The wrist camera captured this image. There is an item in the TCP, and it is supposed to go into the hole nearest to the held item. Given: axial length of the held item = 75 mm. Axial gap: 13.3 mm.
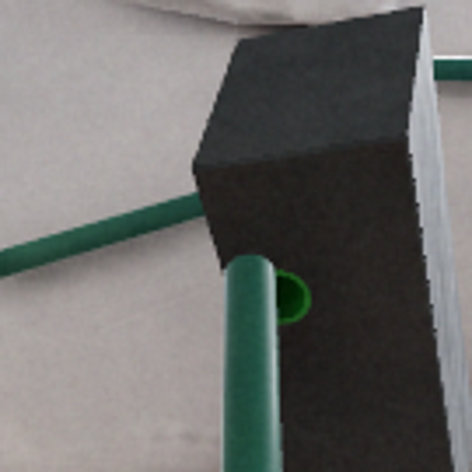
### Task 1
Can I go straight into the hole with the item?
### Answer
No. Swing the item's rear end 10° left, pivoting on its leading end. Shift the item 4 mm right and 12 mm farther from the camera. Then guide it straight in.
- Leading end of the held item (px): (249, 272)
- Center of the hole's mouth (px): (279, 297)
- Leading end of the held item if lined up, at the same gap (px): (261, 372)
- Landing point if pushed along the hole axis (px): (269, 198)
